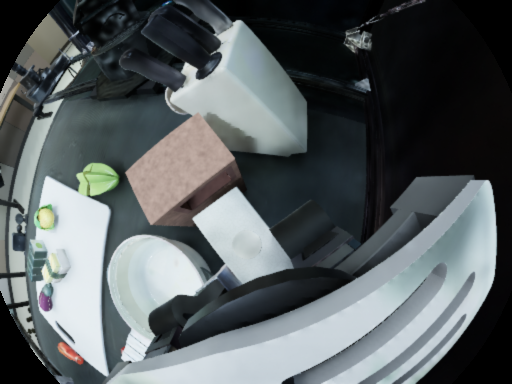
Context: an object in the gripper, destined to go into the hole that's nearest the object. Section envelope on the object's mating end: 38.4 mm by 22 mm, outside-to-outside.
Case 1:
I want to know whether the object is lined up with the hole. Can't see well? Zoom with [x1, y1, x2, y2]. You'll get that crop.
[110, 170, 270, 330]
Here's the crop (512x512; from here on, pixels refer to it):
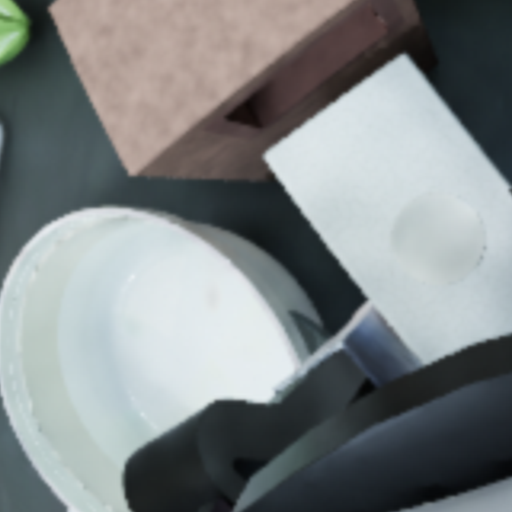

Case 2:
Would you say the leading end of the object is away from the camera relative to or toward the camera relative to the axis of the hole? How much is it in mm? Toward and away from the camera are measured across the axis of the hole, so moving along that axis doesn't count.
Hard to tell from this view: probably between 0 mm and 11 mm away. A closer look or another angle would help.

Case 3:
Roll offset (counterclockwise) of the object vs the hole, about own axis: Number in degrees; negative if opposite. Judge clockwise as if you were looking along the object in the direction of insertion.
-10

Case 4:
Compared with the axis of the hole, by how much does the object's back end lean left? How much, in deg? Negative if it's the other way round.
-1

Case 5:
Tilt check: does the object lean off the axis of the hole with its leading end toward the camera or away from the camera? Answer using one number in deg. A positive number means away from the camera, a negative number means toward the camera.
-1

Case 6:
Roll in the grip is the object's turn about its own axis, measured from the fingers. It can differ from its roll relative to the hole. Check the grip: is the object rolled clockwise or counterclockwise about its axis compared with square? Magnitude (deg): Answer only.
Clockwise, 15 degrees
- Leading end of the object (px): (338,111)
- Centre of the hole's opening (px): (310,71)
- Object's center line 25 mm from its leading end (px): (403,198)
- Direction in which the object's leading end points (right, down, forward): [-0.62, -0.77, 0.14]

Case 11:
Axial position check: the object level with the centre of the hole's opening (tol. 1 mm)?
No
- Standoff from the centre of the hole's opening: 11 mm
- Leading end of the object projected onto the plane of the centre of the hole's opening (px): (311,74)
